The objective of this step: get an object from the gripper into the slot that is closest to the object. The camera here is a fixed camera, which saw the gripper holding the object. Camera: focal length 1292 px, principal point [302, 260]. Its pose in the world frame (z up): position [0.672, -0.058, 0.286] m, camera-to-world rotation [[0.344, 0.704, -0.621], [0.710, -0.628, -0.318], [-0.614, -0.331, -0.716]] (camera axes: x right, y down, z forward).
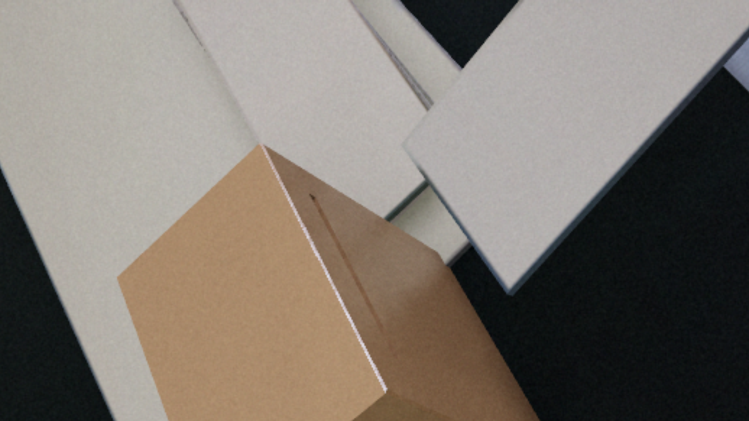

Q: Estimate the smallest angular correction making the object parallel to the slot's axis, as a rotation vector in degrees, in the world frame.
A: [-8, 0, -4]
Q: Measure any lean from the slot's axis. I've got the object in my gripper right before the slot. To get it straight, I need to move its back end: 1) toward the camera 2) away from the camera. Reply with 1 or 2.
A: 2
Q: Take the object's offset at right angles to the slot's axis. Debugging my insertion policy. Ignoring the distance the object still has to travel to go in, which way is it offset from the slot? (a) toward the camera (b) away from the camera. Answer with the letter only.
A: b
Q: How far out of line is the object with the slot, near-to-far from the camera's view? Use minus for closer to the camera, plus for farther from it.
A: +5.0 mm
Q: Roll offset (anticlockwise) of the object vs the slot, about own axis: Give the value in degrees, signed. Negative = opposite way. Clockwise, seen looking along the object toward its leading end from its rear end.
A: +0.6
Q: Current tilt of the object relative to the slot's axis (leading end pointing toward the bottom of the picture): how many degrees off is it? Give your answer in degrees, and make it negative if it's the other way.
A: +8.3
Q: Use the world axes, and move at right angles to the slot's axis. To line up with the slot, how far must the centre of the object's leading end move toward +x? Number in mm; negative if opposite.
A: -0.9
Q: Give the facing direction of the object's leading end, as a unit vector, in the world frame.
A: [0.07, -0.99, -0.15]
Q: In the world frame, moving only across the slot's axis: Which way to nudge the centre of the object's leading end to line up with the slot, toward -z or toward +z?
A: +z
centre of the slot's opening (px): [353, 273]
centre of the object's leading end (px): [452, 217]
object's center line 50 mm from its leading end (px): [602, 44]
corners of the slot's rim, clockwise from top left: [309, 193], [316, 197], [401, 361], [394, 357]
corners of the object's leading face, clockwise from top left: [398, 147], [403, 149], [512, 295], [507, 294]
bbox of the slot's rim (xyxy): [309, 193, 401, 361]
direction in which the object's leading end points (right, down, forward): [-0.59, 0.72, 0.38]
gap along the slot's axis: 24.7 mm
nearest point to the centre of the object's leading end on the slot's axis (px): [433, 203]
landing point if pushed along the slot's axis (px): [372, 285]
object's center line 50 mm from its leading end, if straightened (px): [628, 67]
